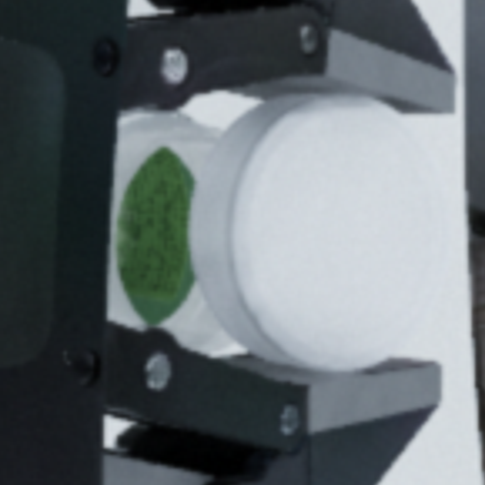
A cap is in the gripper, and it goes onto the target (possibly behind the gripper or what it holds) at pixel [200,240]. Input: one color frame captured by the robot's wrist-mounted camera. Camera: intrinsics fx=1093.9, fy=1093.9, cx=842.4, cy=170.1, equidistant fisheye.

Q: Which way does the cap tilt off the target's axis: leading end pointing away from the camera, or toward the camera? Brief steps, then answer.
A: If it were straight, the cap would be seen about 41° from end-on
It's seen about 33° from end-on
Its rear end leans 41 - 33 = 8° toward the camera, so its leading end points away from the camera
So: Away
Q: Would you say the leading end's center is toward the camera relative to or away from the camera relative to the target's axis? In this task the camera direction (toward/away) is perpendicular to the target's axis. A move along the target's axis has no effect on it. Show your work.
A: Leading end at [305, 230], target at [200, 240]
Gap along the axis ≈ 17.7 mm
Pushed straight on, it lands at [234, 225]
Its miss has a component of 32.7 px away from the camera
Scale that way ≈ 5.01 px/mm
Offset = 32.7 / 5.01 = 6.5 mm
So: Away
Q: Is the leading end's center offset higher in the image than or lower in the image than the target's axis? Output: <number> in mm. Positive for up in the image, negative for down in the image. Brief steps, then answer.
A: Leading end at [305, 230], target at [200, 240]
Gap along the axis ≈ 17.7 mm
Pushed straight on, it lands at [234, 225]
Its miss has a component of 18.7 px up in the image
Scale that way ≈ 6.57 px/mm
Offset = 18.7 / 6.57 = 2.8 mm
So: 2.8
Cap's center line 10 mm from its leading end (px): [343, 232]
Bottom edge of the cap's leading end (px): [299, 366]
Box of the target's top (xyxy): [104, 124, 285, 356]
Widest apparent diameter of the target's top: 233 px
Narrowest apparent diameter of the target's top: 179 px
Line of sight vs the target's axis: 36°
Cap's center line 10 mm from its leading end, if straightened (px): [351, 233]
